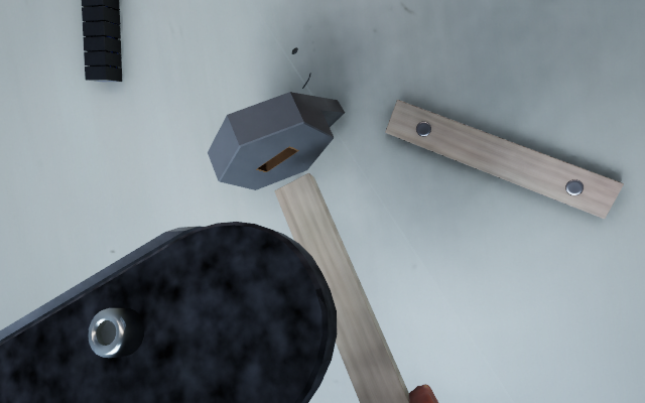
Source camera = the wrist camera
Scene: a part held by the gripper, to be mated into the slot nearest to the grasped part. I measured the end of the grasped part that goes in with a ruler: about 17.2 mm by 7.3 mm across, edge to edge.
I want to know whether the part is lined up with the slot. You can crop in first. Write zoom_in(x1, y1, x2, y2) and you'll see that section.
zoom_in(190, 120, 410, 340)
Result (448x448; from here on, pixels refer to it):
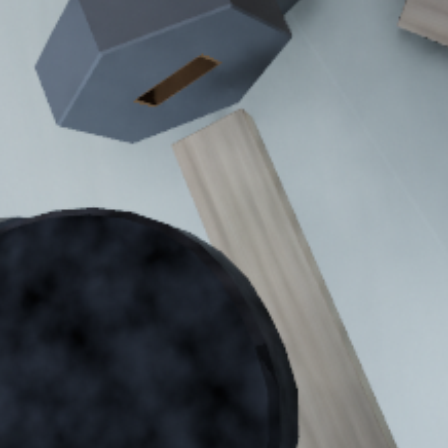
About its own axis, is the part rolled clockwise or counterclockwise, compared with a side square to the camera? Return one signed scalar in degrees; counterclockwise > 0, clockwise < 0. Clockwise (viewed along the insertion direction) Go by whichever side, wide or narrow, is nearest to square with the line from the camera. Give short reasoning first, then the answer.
Across its leading end, its midline runs from (176, 148) to (247, 111)
Square to the camera, that would run from (173, 145) to (249, 114)
So it's rolled about 13° counterclockwise
=> 13
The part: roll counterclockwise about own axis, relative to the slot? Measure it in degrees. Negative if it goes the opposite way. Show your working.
Across its leading end, its midline runs from (176, 148) to (247, 111)
Matched to the slot, that would run from (180, 150) to (243, 109)
So it's rolled about 11° clockwise
=> -11
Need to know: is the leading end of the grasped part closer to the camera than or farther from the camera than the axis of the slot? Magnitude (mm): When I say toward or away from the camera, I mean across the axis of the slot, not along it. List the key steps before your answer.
Leading end at (211, 130), slot at (177, 81)
Gap along the axis ≈ 14.8 mm
Pushed straight in, it lands at (185, 71)
Its miss has a component of 6.1 px closer to the camera
Scale that way ≈ 1.98 px/mm
Offset = 6.1 / 1.98 = 3.1 mm
=> 3.1 mm closer
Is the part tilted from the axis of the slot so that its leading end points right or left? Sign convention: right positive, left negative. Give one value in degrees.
0
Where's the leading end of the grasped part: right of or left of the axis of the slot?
right
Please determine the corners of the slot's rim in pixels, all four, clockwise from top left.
(136, 99), (199, 56), (218, 63), (156, 105)
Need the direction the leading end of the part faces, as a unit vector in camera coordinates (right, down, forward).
[-0.38, -0.87, 0.32]
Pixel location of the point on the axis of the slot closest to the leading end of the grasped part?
(202, 139)
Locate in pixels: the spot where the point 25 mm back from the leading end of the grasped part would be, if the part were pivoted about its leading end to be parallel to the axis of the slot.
(257, 235)
